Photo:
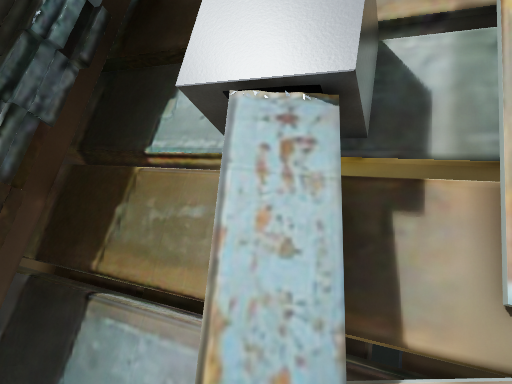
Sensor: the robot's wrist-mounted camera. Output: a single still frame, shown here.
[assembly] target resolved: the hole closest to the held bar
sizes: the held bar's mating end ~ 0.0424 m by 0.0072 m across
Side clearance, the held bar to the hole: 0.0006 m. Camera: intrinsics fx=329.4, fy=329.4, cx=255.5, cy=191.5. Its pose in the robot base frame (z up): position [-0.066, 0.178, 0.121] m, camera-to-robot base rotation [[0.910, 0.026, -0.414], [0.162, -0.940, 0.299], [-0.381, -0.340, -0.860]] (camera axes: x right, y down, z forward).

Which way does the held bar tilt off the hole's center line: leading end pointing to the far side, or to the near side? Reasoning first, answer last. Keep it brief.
If it were straight, the held bar would be seen about 57° from end-on
It's seen about 52° from end-on
Its back end leans 57 - 52 = 5° to the near side, so its leading end points to the far side
Final answer: far side
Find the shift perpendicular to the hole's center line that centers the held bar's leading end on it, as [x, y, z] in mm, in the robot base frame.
[-7.7, 0.3, -3.6]
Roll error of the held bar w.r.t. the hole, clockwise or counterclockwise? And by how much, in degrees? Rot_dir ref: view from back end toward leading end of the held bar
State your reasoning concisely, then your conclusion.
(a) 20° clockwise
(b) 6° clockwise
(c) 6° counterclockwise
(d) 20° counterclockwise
Across its leading end, its midline runs from x=230, y=93 to x=337, y=97
Matched to the hole, that would run from x=235, y=104 to x=337, y=85
So it's rolled about 20° clockwise
Final answer: a
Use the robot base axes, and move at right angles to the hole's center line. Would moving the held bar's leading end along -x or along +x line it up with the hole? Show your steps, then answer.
Move right ≈ -5.3 mm, along [0.90, -0.04, -0.44]
Move to the far side ≈ 6.7 mm, along [-0.44, 0.02, -0.90]
x: -5.3 × 0.9 + 6.7 × -0.44 = -7.7 mm
Final answer: -x
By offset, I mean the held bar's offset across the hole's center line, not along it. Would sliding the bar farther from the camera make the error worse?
No
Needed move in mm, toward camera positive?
-6.7 mm
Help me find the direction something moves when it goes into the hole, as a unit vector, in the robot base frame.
[0.04, 1.00, 0.00]
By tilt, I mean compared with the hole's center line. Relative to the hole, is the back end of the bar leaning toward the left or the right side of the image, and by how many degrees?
Toward the right side, 7 degrees
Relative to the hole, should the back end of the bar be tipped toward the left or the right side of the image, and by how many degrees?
Toward the left side, 7 degrees
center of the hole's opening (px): x=270, y=93
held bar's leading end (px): x=283, y=95
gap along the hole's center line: 4.0 mm
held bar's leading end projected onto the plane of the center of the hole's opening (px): x=285, y=86
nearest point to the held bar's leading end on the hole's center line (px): x=269, y=101
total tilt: 9°
